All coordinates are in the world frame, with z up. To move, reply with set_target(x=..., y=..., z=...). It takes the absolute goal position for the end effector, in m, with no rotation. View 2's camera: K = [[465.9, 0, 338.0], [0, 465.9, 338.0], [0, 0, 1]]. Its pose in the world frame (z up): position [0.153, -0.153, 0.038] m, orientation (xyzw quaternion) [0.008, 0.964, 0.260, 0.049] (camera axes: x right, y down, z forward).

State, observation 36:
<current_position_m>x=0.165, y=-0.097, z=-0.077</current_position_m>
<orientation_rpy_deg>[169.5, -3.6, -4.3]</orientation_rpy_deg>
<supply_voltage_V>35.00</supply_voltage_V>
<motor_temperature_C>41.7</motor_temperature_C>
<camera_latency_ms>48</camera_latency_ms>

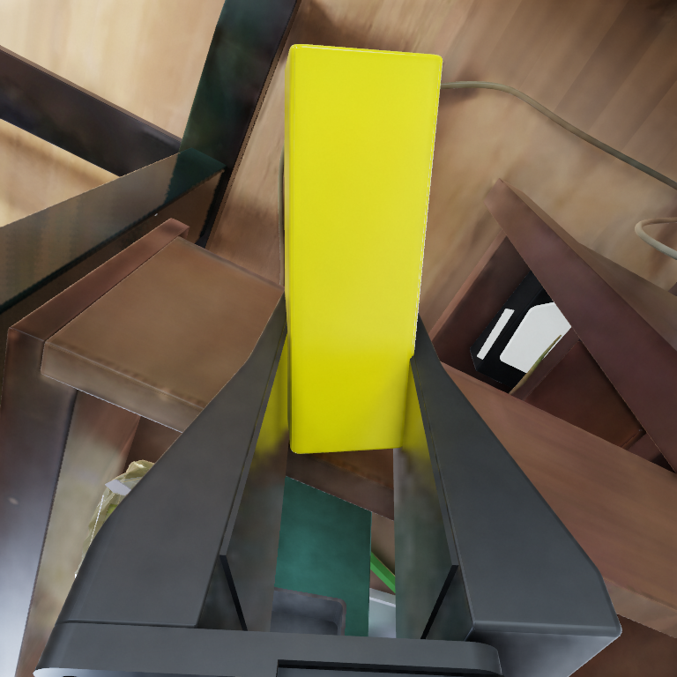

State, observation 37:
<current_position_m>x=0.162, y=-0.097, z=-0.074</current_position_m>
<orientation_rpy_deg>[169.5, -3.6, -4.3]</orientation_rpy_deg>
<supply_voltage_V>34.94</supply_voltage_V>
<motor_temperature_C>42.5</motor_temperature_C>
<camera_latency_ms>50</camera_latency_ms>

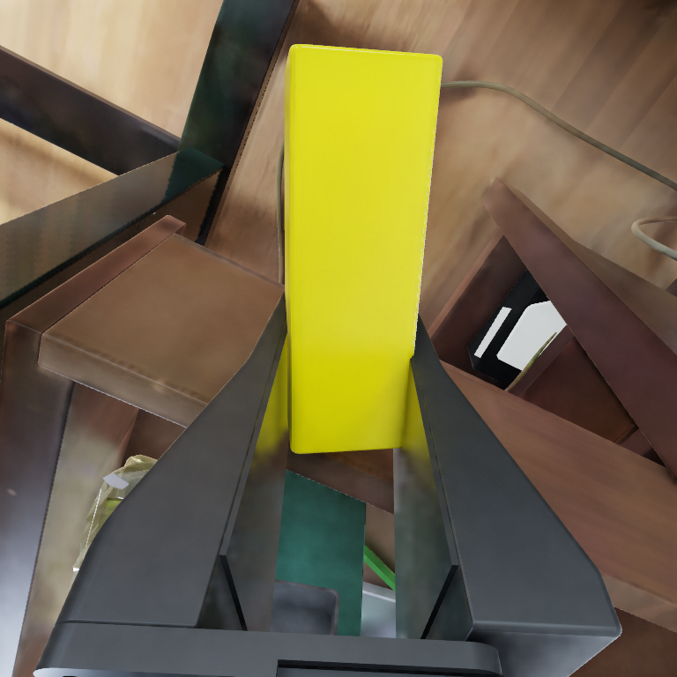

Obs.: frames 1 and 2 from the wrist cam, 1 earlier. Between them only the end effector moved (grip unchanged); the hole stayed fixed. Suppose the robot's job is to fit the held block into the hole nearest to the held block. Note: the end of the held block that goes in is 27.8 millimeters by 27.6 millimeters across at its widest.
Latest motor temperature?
42.5 C
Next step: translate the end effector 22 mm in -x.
set_target(x=0.140, y=-0.097, z=-0.074)
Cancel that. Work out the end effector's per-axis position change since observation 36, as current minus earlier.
x=-0.003, y=0.000, z=0.003
